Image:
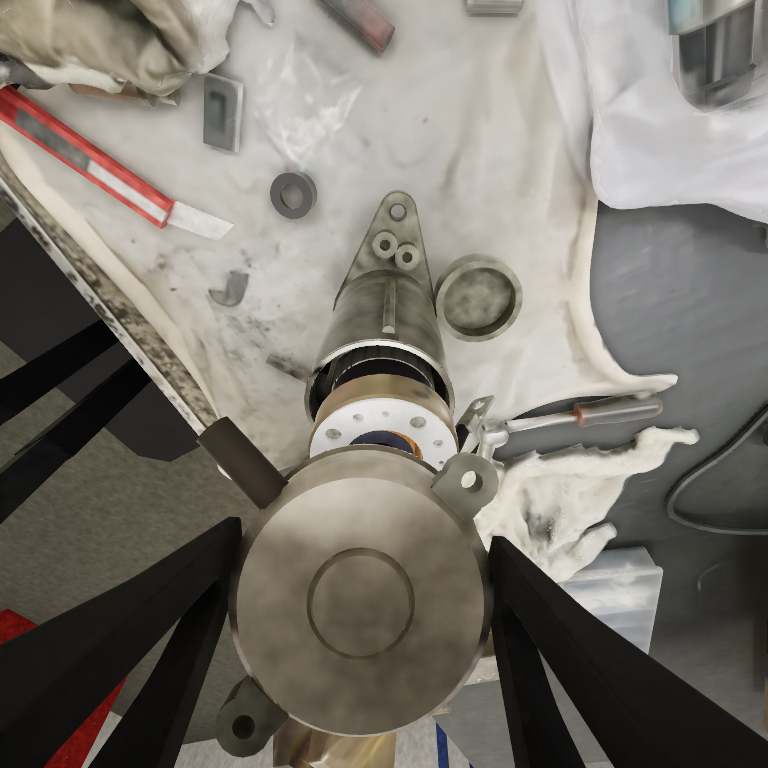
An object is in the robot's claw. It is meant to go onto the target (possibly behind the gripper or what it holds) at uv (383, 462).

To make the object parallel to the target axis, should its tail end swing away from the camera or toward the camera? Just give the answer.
away
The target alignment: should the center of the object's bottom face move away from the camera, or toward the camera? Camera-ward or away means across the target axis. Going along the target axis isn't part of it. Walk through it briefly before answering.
Leading end at (364,560), target at (383,462)
Gap along the axis ≈ 31.3 mm
Pushed straight on, it lands at (371,482)
Its miss has a component of 21.3 px away from the camera
Scale that way ≈ 2.04 px/mm
Offset = 21.3 / 2.04 = 10.4 mm
=> toward
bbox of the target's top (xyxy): [309, 401, 457, 512]
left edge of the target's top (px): (309,457)
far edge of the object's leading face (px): (357,682)
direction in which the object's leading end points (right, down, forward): [-0.02, 0.08, 1.00]
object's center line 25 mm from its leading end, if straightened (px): (357,652)
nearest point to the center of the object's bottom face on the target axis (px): (379,538)
